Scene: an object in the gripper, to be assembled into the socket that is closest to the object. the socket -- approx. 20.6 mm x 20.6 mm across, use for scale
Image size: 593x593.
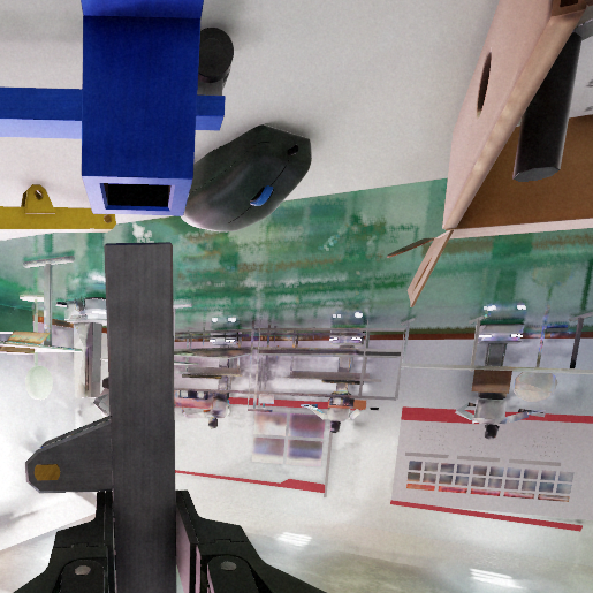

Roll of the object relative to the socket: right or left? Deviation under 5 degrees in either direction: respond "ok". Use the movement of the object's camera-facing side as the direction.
ok
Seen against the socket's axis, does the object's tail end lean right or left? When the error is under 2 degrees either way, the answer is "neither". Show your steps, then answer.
Leading end at (137, 250)
50 mm back along its center line: (140, 412)
If it were straight, that would be at (131, 412)
The difference has a component of 8.9 px right
At about 3.05 px/mm, that's 8.9 / 3.05 = 2.9 mm
Its tail end leans asin(2.9 / 50) = 3° that way, so its leading end points left
Answer: Right
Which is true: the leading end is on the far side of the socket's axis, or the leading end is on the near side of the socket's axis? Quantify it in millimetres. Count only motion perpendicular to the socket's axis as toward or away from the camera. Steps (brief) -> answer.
Leading end at (137, 250), socket at (137, 198)
Gap along the axis ≈ 17.6 mm
Pushed straight in, it lands at (138, 189)
Its miss has a component of 8.4 px to the near side
Scale that way ≈ 1.22 px/mm
Offset = 8.4 / 1.22 = 6.9 mm
Answer: 6.9 mm to the near side
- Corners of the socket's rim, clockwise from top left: (101, 183), (173, 185), (169, 210), (106, 208)
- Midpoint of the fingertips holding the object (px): (142, 515)
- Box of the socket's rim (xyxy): [101, 183, 173, 210]
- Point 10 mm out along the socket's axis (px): (136, 231)
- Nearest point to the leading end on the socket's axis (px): (135, 256)
